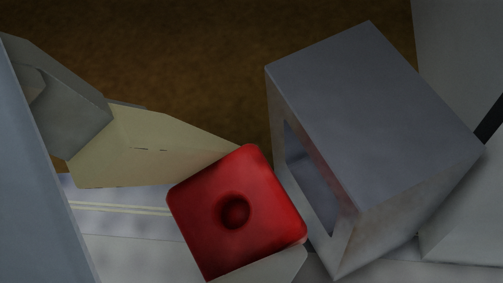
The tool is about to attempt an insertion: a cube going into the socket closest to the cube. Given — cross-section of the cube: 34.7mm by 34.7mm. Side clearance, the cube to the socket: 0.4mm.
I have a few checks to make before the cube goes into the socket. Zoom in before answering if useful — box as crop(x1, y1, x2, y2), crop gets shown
crop(130, 33, 380, 283)
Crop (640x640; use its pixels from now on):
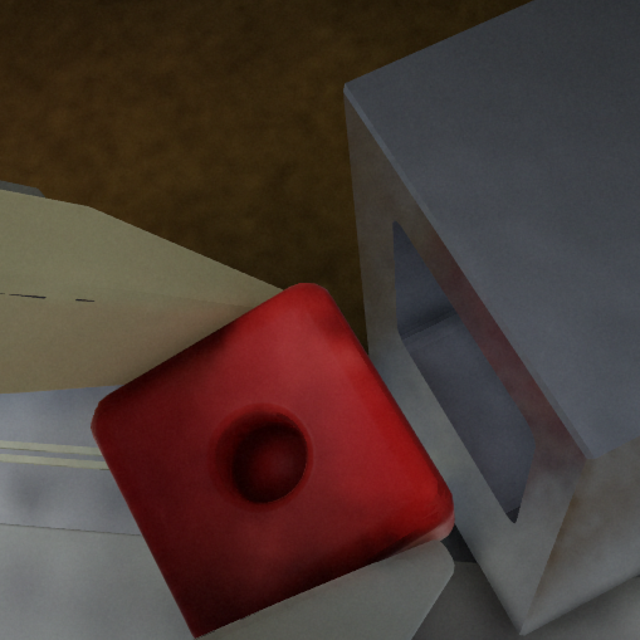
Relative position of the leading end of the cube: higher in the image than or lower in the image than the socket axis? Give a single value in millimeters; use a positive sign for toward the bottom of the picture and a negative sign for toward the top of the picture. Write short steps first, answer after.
Leading end at (394, 406), socket at (456, 377)
Gap along the axis ≈ 9.6 mm
Pushed straight in, it lands at (456, 376)
Its miss has a component of 1.4 px toward the top of the picture
Scale that way ≈ 7.39 px/mm
Offset = 1.4 / 7.39 = 0.2 mm
Answer: -0.2
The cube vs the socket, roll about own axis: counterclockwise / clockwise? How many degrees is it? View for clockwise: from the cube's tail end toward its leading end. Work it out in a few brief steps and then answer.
Across its leading end, its midline runs from (331, 304) to (461, 517)
Matched to the socket, that would run from (334, 311) to (460, 513)
So it's rolled about 10° clockwise
Answer: clockwise, 10 degrees
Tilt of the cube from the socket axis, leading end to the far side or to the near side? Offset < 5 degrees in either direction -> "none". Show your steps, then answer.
If it were straight, the cube would be seen about 81° from end-on
It's seen about 88° from end-on
Its tail end leans 88 - 81 = 7° to the far side, so its leading end points to the near side
Answer: near side
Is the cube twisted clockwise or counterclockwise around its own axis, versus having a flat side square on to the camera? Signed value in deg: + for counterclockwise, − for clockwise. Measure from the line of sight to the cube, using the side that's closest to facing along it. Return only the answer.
10
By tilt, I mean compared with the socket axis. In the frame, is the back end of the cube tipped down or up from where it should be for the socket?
down
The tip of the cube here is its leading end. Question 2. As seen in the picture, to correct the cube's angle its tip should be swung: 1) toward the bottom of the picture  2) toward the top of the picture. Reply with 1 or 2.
1
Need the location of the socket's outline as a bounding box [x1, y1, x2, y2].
[392, 212, 537, 528]
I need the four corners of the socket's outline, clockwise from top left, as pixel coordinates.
(392, 212), (537, 438), (514, 528), (397, 334)
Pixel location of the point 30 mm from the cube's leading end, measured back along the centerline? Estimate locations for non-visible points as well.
(202, 521)
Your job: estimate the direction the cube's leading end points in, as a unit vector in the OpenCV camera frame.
[0.86, -0.51, 0.04]
